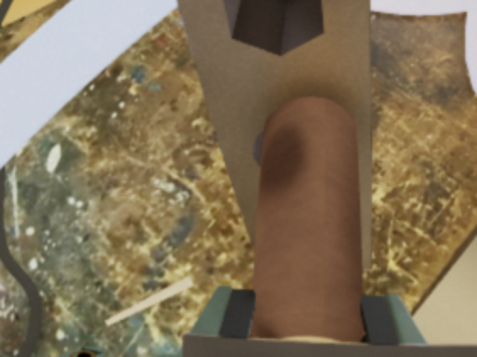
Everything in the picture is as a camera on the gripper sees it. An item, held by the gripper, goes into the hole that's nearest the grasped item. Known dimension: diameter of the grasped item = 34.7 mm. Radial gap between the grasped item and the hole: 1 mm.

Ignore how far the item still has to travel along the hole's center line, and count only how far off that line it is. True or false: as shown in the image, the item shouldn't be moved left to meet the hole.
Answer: False
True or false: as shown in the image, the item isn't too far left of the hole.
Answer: True
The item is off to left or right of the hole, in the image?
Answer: Right
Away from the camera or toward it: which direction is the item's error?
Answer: Toward the camera.
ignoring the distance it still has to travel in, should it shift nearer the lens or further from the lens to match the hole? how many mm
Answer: further from the lens, 23 mm
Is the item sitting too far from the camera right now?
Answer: No
